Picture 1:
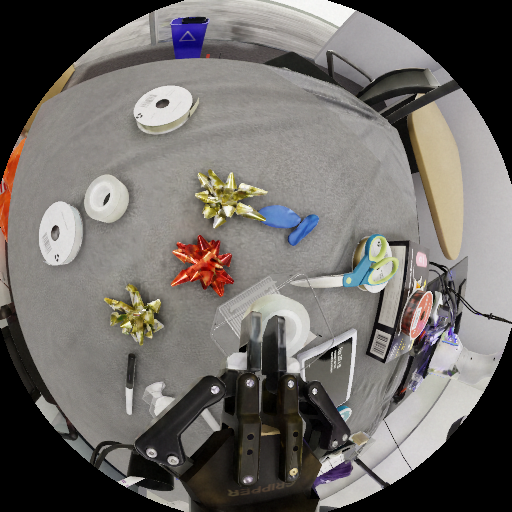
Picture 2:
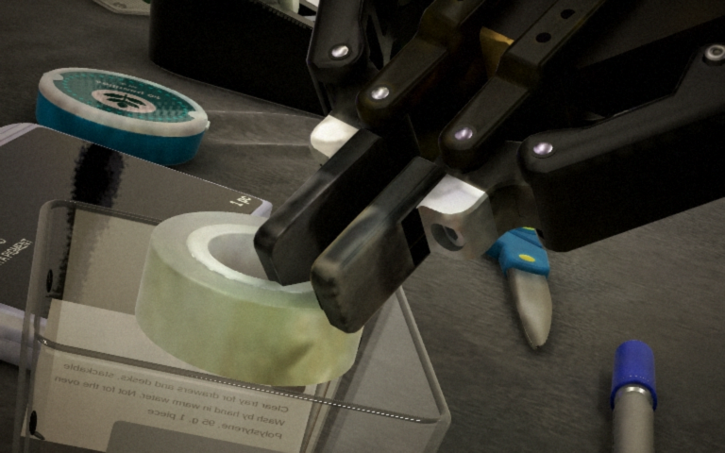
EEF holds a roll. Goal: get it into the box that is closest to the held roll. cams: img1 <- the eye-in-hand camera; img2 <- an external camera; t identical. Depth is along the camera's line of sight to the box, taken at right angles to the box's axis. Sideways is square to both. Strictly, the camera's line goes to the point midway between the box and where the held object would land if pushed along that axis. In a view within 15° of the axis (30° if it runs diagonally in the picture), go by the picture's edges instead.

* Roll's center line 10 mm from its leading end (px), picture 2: (255, 294)
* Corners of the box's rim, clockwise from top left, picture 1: (210, 333), (303, 272), (335, 343), (263, 394)
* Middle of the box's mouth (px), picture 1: (283, 342)
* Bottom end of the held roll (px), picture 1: (271, 324)
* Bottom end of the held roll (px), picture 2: (245, 332)
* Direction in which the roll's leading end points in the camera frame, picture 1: [-0.29, 0.02, 0.96]
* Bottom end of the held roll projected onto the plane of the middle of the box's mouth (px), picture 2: (243, 342)
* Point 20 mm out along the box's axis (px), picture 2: (254, 227)

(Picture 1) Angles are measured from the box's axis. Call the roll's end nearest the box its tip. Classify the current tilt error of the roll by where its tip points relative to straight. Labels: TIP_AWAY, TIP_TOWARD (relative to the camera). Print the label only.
TIP_AWAY

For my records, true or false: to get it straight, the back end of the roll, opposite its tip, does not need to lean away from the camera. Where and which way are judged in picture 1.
False
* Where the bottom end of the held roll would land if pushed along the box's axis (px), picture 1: (270, 323)

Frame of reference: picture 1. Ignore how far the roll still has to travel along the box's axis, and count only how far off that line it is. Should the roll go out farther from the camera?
Yes

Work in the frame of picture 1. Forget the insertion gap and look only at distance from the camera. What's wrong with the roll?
Too close to the camera.
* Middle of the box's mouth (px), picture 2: (234, 300)

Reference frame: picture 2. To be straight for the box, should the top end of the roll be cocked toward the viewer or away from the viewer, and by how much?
Away from the viewer, 3°

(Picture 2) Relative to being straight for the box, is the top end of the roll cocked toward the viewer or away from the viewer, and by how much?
Toward the viewer, 3°
